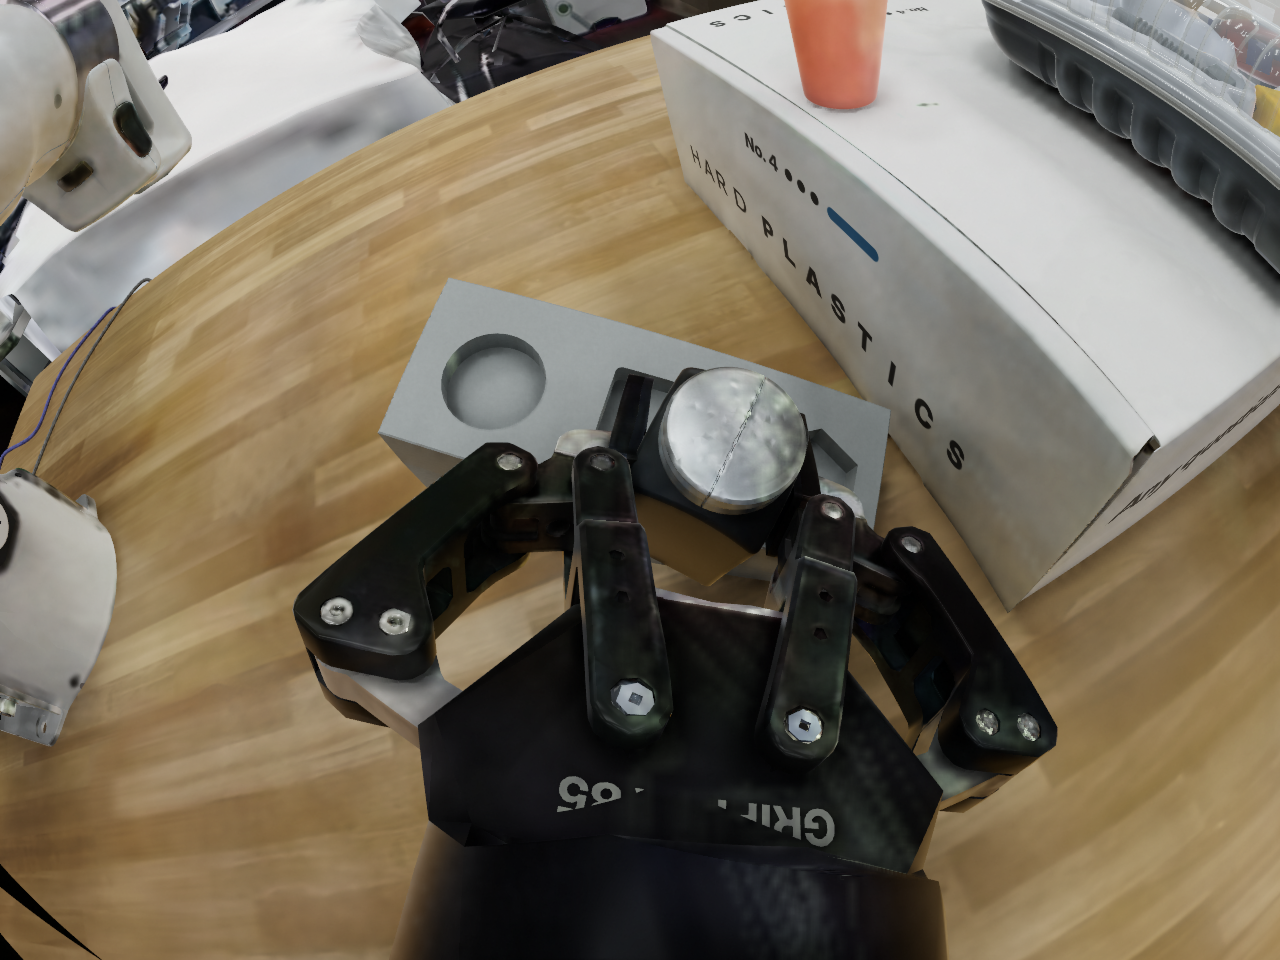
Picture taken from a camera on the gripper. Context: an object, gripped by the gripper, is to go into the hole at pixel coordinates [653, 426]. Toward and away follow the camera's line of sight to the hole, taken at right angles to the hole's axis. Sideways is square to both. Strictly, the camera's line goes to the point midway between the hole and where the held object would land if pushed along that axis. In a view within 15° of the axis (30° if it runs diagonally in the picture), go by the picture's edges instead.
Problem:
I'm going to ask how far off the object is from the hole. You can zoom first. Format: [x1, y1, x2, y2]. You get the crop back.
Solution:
[460, 260, 1000, 800]
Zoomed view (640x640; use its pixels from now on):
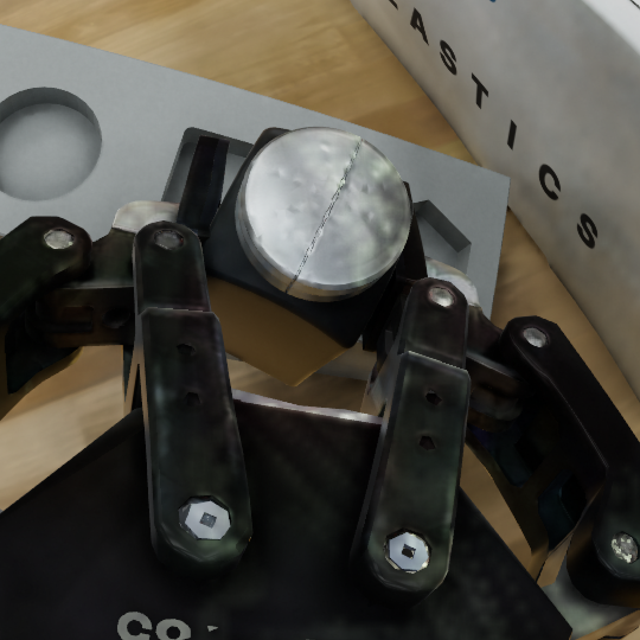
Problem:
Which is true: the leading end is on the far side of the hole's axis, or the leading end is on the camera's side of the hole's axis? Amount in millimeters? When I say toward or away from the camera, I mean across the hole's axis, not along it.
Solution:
camera's side, 25 mm
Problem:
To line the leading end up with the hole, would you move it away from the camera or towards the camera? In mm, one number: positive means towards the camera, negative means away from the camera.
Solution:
-25
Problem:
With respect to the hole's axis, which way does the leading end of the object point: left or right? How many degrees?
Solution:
right, 1°
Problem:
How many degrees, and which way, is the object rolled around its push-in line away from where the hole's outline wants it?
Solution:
11° clockwise.
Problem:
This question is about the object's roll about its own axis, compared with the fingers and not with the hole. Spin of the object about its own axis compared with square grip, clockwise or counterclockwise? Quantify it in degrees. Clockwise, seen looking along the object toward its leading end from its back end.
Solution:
clockwise, 16°
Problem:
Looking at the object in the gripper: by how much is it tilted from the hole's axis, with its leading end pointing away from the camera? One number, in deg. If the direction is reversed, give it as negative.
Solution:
-1
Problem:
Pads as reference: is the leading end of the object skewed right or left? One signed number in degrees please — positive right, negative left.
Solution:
0
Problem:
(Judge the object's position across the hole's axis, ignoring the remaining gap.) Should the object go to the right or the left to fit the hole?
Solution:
It should go to the left.
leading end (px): (263, 298)
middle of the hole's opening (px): (229, 197)
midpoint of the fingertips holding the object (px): (295, 189)
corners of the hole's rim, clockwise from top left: (186, 124), (306, 160), (275, 275), (148, 237)
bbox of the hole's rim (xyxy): [148, 124, 306, 275]
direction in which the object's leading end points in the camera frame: [-0.09, 0.29, 0.95]
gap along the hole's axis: 9 mm
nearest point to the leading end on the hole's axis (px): (233, 185)
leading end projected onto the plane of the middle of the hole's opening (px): (258, 306)
